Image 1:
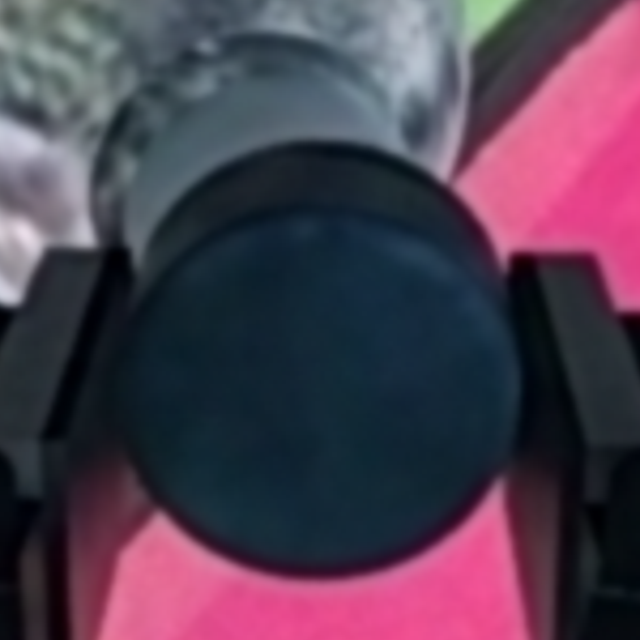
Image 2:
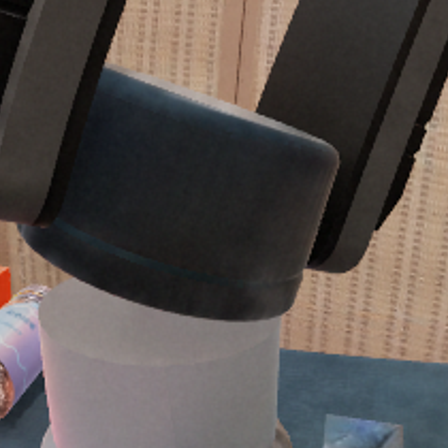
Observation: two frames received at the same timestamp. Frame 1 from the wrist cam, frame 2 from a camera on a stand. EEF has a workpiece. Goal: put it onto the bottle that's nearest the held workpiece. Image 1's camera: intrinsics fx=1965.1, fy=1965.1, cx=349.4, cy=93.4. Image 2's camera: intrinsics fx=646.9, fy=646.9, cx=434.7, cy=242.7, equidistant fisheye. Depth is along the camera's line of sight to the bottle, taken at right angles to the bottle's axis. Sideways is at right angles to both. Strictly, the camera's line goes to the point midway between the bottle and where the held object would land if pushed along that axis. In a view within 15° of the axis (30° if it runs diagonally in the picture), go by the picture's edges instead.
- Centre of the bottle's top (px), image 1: [308, 278]
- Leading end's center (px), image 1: [320, 319]
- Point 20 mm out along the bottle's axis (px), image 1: [374, 383]
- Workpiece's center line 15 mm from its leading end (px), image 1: [318, 392]
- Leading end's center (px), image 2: [155, 257]
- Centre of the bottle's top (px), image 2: [159, 304]
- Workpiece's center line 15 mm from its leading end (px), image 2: [199, 123]
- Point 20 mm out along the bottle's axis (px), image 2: [165, 118]
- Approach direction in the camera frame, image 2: [-0.15, 0.95, 0.29]
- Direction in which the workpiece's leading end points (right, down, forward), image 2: [-0.37, 0.92, 0.12]
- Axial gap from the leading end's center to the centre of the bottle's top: 4.9 mm
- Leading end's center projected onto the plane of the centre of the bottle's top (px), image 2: [155, 299]
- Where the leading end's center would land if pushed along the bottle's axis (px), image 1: [306, 295]

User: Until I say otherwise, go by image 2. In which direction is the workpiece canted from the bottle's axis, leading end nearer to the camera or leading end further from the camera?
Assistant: Nearer

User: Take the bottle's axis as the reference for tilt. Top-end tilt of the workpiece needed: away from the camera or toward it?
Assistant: The top end needs tilting 3° toward the camera.

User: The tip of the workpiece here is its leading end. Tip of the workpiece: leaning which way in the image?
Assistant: Left

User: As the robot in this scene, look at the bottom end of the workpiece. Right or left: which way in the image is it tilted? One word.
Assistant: left

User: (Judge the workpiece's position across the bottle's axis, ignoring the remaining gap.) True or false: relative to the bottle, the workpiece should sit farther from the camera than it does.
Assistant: False

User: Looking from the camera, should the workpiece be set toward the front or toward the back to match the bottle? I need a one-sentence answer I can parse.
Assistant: It should be set toward the front.

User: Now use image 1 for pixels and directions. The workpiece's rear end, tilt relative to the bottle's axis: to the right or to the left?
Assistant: Left

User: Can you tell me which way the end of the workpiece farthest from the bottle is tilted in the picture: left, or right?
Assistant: Left
